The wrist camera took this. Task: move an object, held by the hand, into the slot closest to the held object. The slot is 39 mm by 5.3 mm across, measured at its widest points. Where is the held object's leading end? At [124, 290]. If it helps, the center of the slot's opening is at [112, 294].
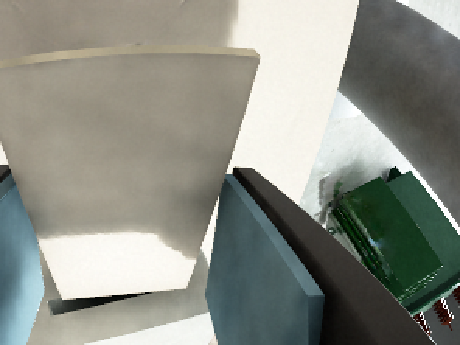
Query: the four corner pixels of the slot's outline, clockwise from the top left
[47, 301], [170, 272], [176, 286], [50, 316]
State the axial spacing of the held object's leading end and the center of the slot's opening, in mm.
4.5
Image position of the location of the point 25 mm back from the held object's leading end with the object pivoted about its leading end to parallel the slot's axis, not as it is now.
[123, 237]
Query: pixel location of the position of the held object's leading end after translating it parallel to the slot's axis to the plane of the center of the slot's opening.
[124, 297]
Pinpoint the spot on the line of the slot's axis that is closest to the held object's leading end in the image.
[111, 287]
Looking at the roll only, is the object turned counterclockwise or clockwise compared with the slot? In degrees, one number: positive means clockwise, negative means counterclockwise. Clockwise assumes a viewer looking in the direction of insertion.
9
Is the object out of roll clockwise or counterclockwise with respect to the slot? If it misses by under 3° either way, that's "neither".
Clockwise
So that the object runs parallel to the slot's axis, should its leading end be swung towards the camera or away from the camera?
Towards
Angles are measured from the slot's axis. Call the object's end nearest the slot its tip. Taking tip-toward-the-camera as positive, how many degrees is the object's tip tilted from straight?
-5 degrees
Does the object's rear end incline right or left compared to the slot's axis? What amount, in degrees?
0°
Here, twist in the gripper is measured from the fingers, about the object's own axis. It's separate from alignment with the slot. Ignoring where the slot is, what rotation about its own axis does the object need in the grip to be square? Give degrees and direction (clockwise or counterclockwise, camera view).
7° clockwise
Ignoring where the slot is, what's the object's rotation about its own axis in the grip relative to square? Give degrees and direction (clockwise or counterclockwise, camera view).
7° counterclockwise
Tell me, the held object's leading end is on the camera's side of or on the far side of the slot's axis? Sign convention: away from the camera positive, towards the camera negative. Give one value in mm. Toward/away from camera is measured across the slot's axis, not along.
-1.4
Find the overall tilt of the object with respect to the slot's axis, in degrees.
5
